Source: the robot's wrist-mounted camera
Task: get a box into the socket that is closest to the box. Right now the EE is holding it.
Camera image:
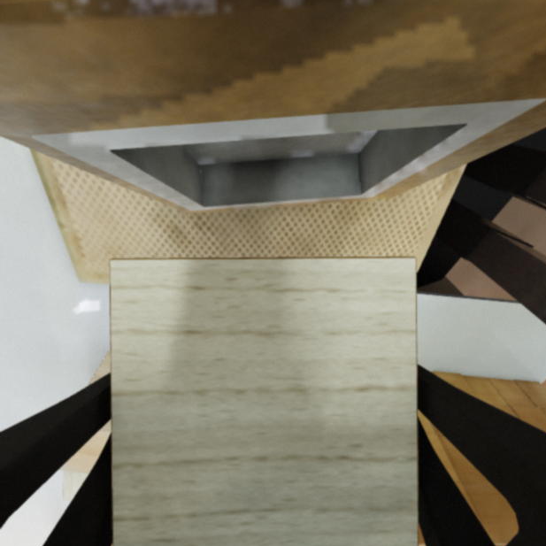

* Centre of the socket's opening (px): (284, 181)
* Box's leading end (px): (268, 265)
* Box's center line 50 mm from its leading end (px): (269, 383)
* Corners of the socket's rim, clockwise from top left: (107, 150), (469, 123), (360, 195), (203, 207)
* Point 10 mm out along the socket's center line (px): (286, 207)
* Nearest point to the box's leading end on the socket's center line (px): (291, 264)
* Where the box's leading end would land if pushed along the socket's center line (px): (261, 186)
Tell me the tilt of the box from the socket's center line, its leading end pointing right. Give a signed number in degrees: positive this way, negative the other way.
4.0
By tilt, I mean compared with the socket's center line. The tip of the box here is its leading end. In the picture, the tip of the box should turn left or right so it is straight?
left
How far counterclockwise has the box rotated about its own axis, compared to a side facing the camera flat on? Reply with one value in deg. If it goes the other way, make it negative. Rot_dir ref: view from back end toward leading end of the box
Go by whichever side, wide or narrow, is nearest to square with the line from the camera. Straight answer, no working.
1.0
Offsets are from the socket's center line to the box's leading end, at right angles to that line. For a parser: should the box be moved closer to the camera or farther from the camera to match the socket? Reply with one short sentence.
It should be moved closer to the camera.
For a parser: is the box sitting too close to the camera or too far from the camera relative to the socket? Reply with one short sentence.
It is too far from the camera.
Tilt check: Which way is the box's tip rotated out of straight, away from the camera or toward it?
The tip is rotated 6.3° away from the camera.
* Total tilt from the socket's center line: 7.4°
